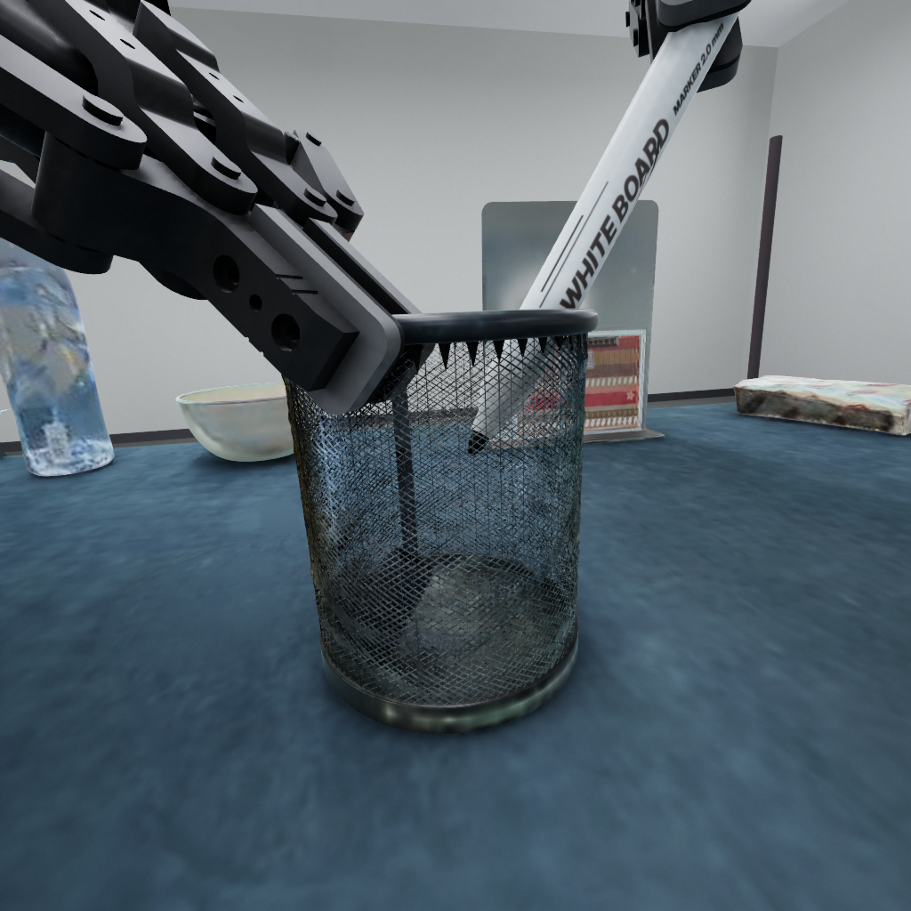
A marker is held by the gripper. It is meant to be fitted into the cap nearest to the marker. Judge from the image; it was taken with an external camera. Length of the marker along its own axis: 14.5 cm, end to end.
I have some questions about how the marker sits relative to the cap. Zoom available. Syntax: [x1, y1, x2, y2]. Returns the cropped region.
[270, 310, 580, 620]
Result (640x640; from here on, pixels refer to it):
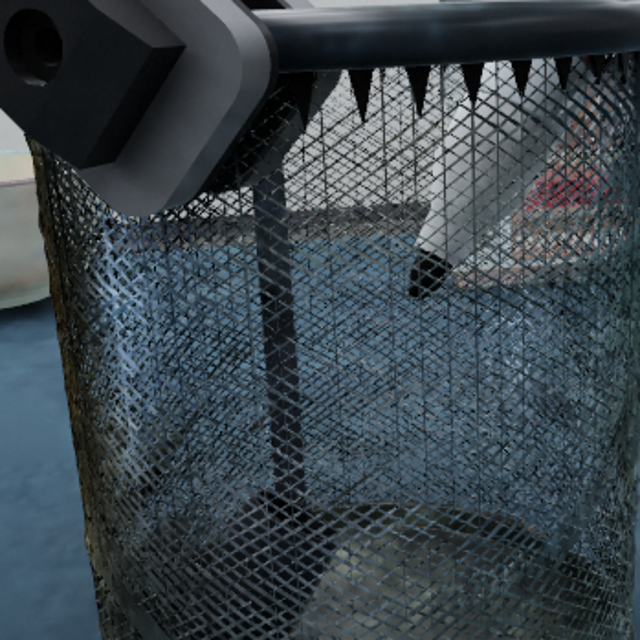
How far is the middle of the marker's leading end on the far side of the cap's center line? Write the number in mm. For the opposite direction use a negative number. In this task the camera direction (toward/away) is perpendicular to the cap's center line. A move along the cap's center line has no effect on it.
-12.6
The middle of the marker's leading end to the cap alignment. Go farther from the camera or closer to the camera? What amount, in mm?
Farther, 12.6 mm
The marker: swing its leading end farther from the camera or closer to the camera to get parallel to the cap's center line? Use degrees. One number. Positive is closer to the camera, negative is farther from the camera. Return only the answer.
-2
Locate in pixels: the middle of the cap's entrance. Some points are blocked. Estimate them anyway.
(296, 515)
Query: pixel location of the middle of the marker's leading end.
(414, 299)
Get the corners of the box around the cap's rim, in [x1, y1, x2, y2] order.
[256, 492, 337, 540]
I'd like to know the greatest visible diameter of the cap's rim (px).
92 px
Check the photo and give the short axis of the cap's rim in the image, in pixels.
22 px
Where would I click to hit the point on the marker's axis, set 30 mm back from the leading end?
(526, 90)
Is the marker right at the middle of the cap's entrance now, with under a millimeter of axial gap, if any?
No
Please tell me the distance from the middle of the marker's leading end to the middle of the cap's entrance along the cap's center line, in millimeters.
34.2 mm
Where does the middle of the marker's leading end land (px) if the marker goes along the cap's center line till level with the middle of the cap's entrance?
(285, 537)
